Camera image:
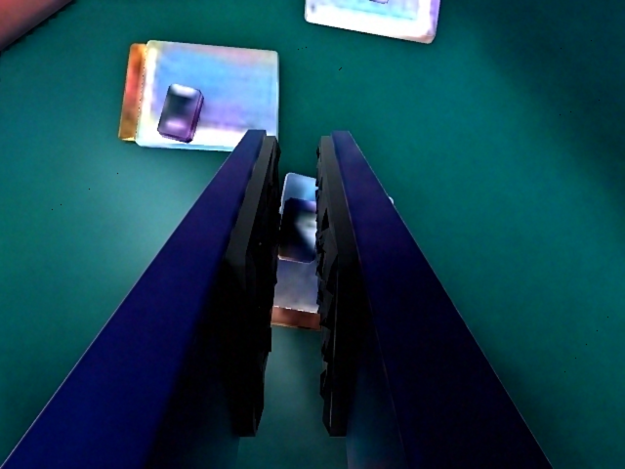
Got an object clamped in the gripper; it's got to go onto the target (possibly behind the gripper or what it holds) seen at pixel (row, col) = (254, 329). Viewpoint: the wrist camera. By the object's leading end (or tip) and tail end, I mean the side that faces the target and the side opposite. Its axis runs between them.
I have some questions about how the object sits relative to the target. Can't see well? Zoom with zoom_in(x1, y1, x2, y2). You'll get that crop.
zoom_in(90, 60, 470, 440)
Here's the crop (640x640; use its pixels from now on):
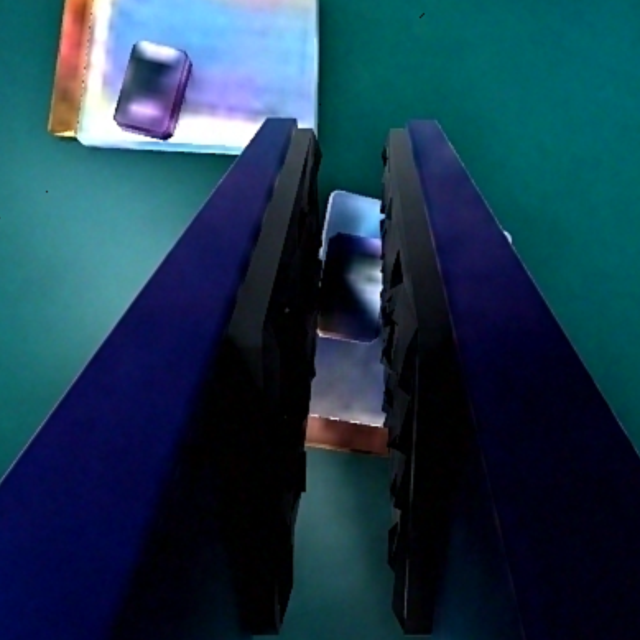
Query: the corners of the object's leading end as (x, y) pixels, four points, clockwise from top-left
(330, 234), (394, 245), (377, 345), (312, 334)
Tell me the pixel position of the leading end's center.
(353, 289)
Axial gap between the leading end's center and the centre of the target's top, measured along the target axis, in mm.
Unclear when looking along the axis: roughly 6 to 18 mm. A look from the side would settle it.
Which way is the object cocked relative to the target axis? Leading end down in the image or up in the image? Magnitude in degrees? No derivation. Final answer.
down, 2°
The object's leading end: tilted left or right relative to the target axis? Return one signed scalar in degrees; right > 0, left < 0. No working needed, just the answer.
2
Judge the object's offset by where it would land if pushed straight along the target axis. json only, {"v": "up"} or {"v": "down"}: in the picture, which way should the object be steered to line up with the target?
{"v": "down"}
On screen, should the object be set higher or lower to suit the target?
lower
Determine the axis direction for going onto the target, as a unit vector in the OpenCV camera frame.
[-0.07, 0.11, 0.99]
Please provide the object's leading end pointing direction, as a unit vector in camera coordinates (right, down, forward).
[-0.02, 0.14, 0.99]
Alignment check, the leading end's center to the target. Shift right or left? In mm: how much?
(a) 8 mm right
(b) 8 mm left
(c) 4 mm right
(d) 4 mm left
a
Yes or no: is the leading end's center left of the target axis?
yes
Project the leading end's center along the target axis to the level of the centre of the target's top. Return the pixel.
(350, 299)
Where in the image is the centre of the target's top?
(404, 328)
